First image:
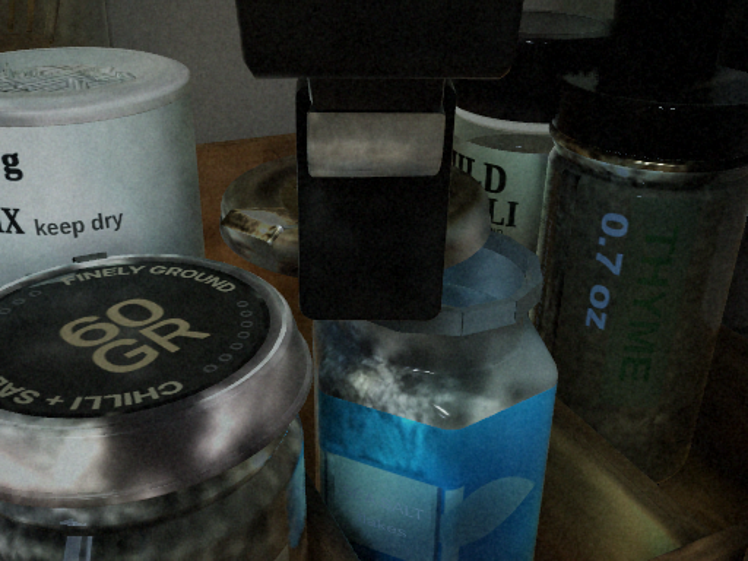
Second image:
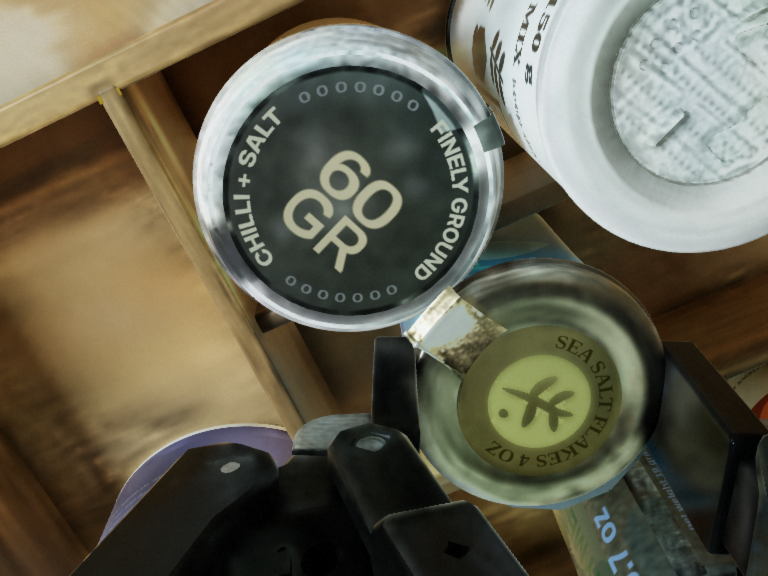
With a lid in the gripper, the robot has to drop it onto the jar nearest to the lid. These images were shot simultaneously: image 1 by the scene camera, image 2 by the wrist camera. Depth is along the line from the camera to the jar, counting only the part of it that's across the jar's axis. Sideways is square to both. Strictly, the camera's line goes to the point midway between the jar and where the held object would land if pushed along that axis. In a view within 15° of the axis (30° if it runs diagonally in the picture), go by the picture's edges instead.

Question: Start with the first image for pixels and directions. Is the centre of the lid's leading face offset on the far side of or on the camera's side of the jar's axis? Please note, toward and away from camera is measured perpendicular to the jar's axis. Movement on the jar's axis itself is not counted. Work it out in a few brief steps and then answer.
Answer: The first image: leading end at x=355, y=222, jar at x=434, y=261
The second image: leading end at x=531, y=380, jar at x=553, y=423
Let g be the gap along the axis, d the offset away from the first image's camera, and s the offset to the right in the first image
s ≈ -15.2 mm
In the first image it looks 6.4 mm out along the axis: 0.9 g + 0.43 d + 0.02 s = 6.4
In the second image it looks -0.2 mm across the axis (right is positive): 0.87 d - 0.49 s = -0.2
Solving: g = 11.6 mm, d = -8.8 mm
So: Camera's side
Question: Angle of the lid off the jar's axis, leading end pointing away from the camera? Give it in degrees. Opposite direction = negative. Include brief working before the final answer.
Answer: Leading end at x=355, y=222
10 mm back along its center line: x=355, y=170
If it were straight, that would be at x=356, y=170
The difference has a component of 0.3 px towards the camera
At about 1.89 px/mm, that's 0.3 / 1.89 = 0.2 mm
Its rear end leans asin(0.2 / 10) = 1° that way, so its leading end points away from the camera
So: 1
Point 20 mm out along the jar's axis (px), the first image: x=439, y=165
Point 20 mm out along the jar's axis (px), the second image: x=578, y=476
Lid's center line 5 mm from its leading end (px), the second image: x=537, y=393
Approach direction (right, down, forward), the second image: [-0.05, -0.35, 0.94]
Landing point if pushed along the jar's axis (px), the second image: x=519, y=355
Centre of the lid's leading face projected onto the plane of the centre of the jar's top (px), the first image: x=355, y=278
